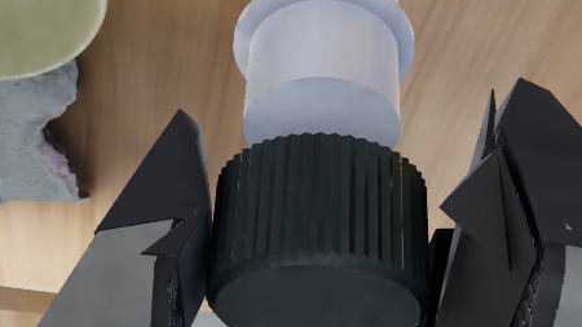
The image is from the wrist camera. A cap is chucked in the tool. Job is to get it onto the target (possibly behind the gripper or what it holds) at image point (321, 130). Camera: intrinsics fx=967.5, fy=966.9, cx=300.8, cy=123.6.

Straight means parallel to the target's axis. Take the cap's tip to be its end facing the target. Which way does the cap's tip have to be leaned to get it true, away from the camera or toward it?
Away
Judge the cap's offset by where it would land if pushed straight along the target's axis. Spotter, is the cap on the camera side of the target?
Yes
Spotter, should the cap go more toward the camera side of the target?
No
